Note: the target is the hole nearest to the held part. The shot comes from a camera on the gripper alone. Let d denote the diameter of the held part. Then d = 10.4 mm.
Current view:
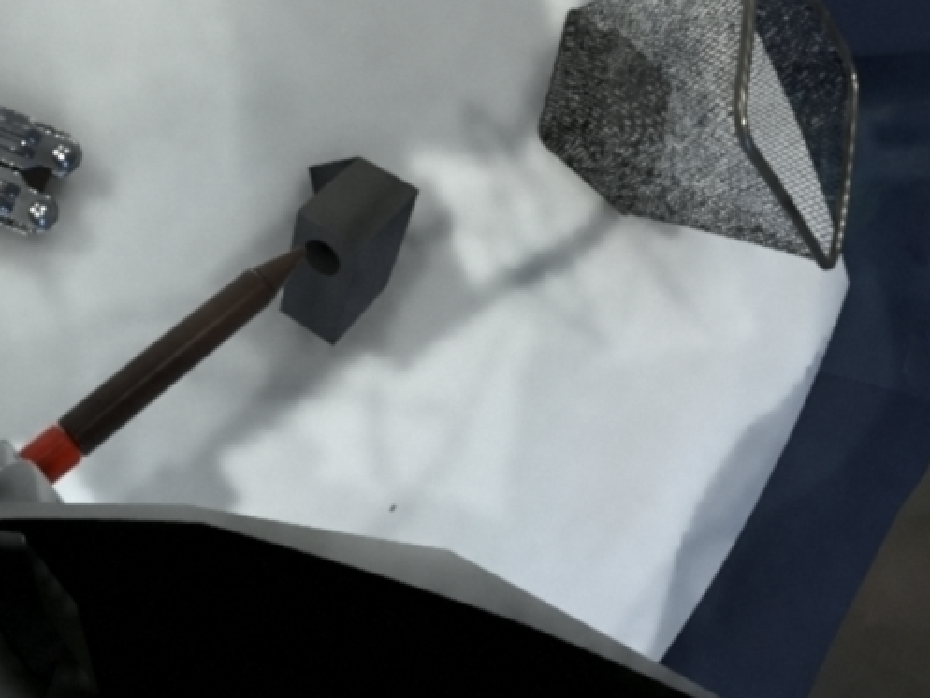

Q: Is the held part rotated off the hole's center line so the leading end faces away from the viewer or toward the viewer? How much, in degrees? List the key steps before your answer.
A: If it were straight, the held part would be seen about 50° from end-on
It's seen about 59° from end-on
Its rear end leans 59 - 50 = 9° away from the viewer, so its leading end points toward the viewer
Answer: toward, 9°
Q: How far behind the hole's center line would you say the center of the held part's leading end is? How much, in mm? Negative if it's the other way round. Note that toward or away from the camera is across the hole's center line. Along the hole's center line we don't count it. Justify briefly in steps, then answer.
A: Leading end at (303, 249), hole at (321, 257)
Gap along the axis ≈ 10.8 mm
Pushed straight in, it lands at (327, 227)
Its miss has a component of 24.7 px toward the viewer
Scale that way ≈ 2.47 px/mm
Offset = 24.7 / 2.47 = 10.0 mm
Answer: -10.0
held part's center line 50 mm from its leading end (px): (153, 371)
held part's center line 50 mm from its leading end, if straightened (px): (171, 373)
